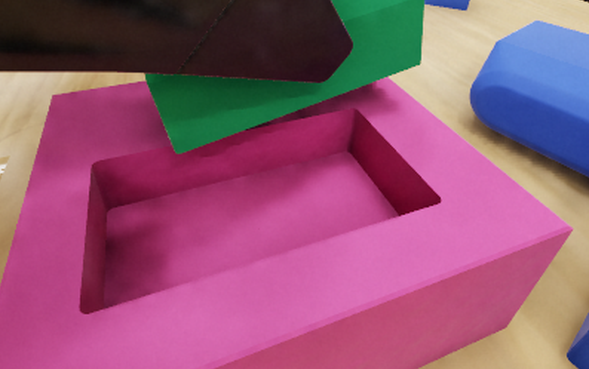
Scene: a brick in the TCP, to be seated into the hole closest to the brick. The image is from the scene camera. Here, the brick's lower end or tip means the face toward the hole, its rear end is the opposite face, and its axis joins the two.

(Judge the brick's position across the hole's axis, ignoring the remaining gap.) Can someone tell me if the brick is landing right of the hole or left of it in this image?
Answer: It's landing right of it.

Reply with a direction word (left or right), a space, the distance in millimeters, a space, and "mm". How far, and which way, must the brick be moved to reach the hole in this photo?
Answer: left 5.4 mm

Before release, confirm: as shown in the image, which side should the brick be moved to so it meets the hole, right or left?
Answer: Left

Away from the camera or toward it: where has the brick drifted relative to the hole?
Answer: Away from it

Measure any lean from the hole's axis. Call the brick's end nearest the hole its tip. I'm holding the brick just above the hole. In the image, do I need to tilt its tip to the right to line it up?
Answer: No
